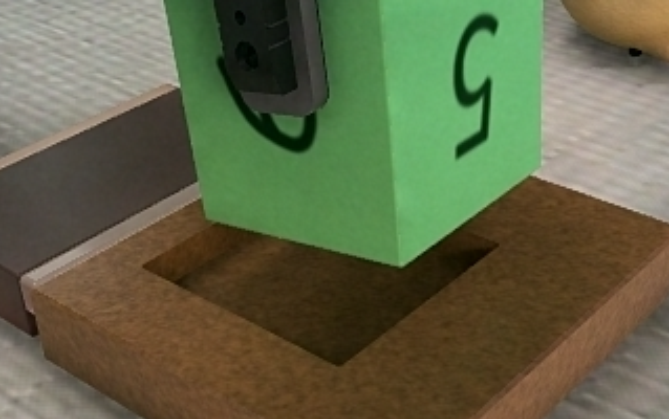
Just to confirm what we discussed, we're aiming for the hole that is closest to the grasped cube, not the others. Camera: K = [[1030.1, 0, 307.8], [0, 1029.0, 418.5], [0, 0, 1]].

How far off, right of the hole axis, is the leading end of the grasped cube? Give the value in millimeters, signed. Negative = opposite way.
13.9
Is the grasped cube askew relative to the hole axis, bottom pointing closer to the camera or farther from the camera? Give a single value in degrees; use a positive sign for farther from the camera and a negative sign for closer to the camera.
-6
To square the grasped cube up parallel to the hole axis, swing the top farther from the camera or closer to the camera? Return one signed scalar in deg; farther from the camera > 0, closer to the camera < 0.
-6
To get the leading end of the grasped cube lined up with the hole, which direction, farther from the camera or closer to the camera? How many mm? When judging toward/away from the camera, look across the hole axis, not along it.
closer, 11.2 mm
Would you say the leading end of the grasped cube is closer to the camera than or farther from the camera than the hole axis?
farther
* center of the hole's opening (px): [322, 255]
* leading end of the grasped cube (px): [373, 194]
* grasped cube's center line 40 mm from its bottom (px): [359, 44]
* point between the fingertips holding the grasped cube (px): [377, 56]
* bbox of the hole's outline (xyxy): [139, 169, 501, 367]
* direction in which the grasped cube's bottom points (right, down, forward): [0.12, 0.81, 0.57]
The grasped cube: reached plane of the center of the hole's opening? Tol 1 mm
no
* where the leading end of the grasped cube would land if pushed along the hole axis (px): [372, 233]
